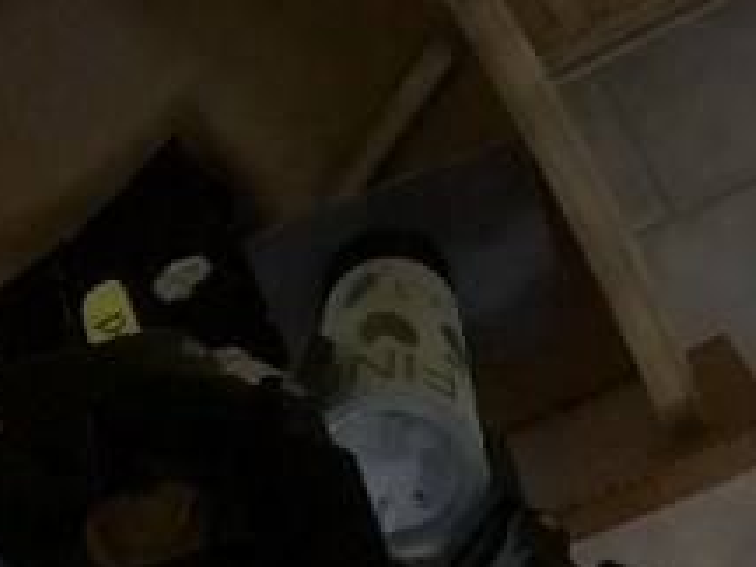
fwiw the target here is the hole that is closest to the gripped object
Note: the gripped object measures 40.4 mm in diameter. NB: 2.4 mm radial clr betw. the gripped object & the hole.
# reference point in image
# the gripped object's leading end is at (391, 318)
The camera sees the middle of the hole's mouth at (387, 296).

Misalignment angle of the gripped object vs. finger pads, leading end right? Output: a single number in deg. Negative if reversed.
-1

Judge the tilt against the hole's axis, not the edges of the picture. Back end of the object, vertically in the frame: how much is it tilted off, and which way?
8°, down

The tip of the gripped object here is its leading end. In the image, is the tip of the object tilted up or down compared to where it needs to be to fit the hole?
up
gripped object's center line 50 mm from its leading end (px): (390, 391)
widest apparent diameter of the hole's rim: 137 px
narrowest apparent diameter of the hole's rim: 133 px
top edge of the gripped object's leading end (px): (392, 256)

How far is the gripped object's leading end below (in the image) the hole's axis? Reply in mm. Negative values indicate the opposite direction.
2.8

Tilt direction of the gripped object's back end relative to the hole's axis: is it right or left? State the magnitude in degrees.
left, 3°

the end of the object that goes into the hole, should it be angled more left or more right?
left
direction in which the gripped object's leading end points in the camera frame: [0.03, -0.48, 0.88]
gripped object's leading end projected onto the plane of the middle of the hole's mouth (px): (389, 304)

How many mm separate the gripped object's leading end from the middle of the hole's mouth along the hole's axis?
Can't tell exactly when looking along the axis: about 0 to 23 mm. A side view would help.
